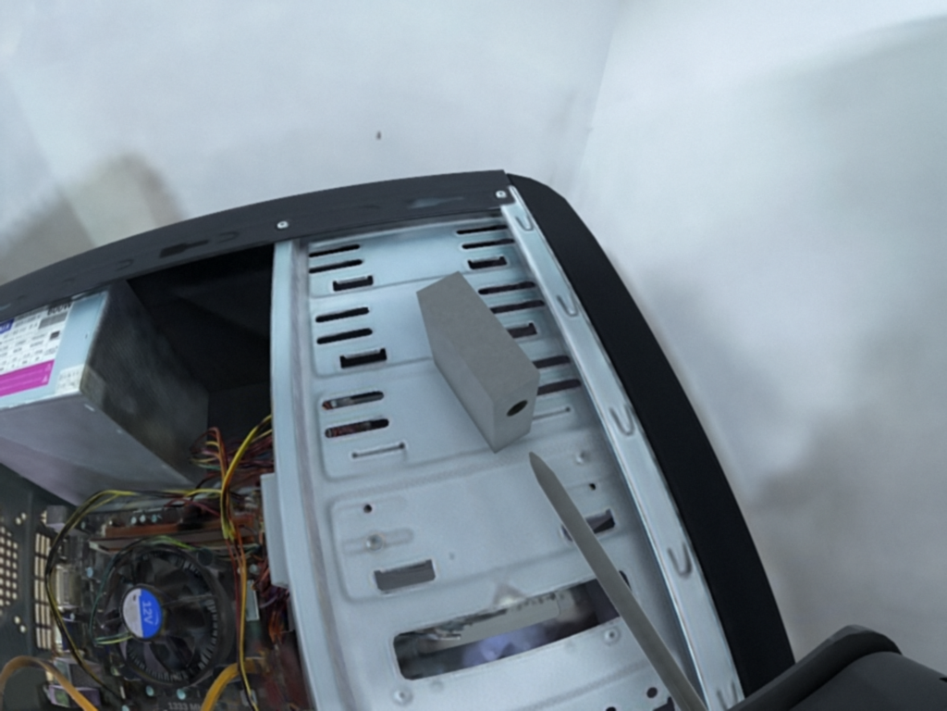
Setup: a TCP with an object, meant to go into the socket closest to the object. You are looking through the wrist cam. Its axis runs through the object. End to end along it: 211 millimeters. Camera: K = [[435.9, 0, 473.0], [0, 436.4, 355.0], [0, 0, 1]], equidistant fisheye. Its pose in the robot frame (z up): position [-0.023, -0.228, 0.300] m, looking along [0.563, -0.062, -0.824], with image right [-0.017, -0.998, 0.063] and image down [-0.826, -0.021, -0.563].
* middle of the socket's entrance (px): (517, 408)
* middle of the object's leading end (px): (530, 452)
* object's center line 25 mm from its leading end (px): (577, 527)
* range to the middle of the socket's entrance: 13.0 cm
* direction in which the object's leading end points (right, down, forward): [-0.43, -0.67, 0.61]

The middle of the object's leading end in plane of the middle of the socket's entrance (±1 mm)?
no
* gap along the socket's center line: 14 mm
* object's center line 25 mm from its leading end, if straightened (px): (582, 526)
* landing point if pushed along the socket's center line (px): (502, 413)

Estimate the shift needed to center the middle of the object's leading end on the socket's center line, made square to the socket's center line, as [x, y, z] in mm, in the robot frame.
[2.9, -5.0, -2.7]

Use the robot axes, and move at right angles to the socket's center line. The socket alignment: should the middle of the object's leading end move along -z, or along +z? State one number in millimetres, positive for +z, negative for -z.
-3

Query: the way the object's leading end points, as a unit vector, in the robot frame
[0.90, 0.40, -0.15]

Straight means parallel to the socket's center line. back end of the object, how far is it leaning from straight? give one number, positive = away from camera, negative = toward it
-10.3°

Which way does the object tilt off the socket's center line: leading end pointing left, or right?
right

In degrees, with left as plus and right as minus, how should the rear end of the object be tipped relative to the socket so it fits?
-2.6°

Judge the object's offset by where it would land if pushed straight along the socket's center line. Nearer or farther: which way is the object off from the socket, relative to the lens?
Nearer
